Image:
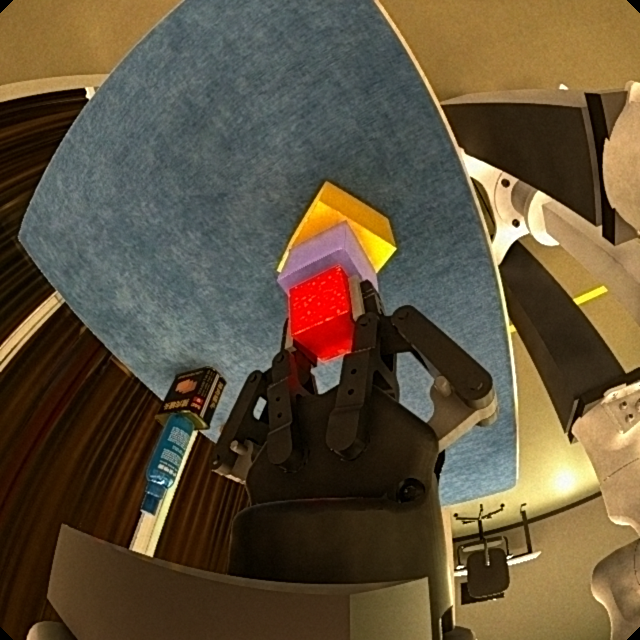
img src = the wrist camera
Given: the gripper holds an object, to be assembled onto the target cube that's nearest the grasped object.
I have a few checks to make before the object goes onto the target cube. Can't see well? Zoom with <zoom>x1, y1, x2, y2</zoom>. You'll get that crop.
<zoom>230, 220, 390, 380</zoom>
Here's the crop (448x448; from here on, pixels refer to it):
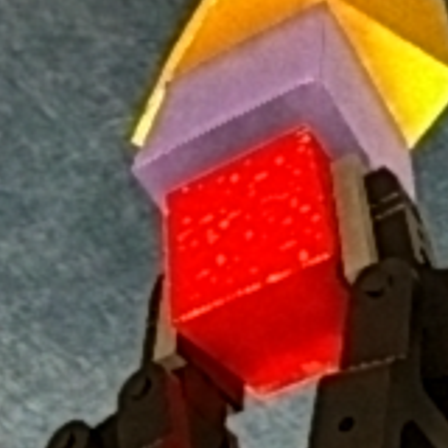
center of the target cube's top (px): (277, 207)
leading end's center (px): (273, 205)
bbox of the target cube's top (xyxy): [128, 73, 421, 318]
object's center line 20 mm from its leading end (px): (283, 276)
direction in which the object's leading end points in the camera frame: [-0.09, -0.78, 0.62]
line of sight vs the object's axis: 47.1°
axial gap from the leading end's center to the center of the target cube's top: 7.3 mm
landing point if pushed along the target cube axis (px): (275, 188)
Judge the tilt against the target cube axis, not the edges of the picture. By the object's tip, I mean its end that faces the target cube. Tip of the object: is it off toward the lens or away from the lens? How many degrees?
Toward the lens, 12.3°
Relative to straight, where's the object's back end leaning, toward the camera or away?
It's leaning away from the camera.
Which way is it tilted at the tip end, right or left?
left
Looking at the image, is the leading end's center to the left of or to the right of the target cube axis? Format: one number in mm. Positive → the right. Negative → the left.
-0.9
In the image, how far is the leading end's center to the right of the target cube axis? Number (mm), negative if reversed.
-0.9
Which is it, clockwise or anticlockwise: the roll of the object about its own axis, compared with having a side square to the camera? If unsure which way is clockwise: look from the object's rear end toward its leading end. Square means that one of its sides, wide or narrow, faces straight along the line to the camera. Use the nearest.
anticlockwise
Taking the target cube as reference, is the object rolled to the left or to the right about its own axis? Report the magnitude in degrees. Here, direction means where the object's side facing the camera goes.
right, 0.9°
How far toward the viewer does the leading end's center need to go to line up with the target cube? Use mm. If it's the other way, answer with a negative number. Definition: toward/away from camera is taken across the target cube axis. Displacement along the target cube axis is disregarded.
-5.2
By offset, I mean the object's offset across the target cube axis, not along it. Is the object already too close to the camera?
Yes
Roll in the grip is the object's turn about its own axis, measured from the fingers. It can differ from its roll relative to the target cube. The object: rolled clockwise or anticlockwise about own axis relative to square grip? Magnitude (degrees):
clockwise, 1.8°
